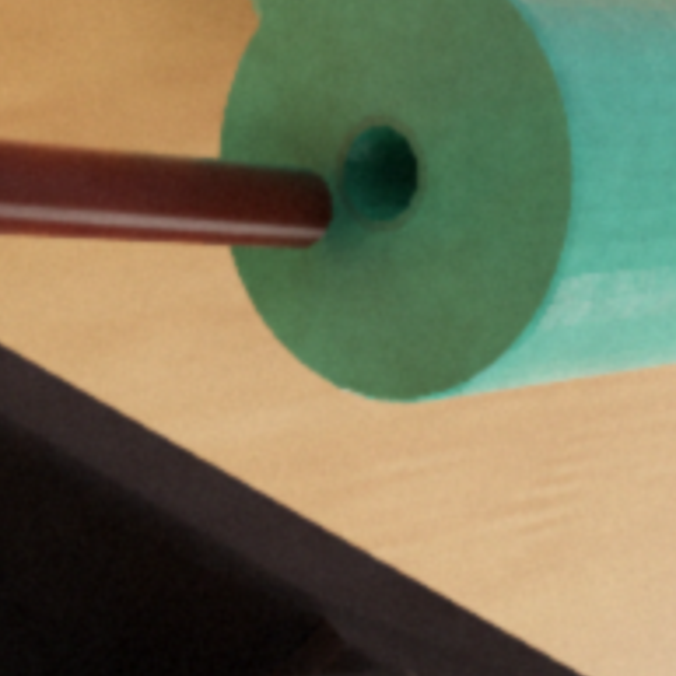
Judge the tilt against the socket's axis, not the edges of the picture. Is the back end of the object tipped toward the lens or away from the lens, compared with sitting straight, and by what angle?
Toward the lens, 4°
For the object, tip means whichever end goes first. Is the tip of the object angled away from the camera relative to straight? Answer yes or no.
yes
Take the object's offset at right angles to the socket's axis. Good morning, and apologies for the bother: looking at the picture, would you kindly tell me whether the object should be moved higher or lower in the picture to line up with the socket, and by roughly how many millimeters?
Higher, by 2 mm
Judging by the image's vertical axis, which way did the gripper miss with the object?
Down
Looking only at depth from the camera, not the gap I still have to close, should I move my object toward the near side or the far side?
Toward the near side.
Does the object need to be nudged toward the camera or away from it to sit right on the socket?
Toward it
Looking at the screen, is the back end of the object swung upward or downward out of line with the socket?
upward
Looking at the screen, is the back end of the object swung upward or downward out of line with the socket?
upward
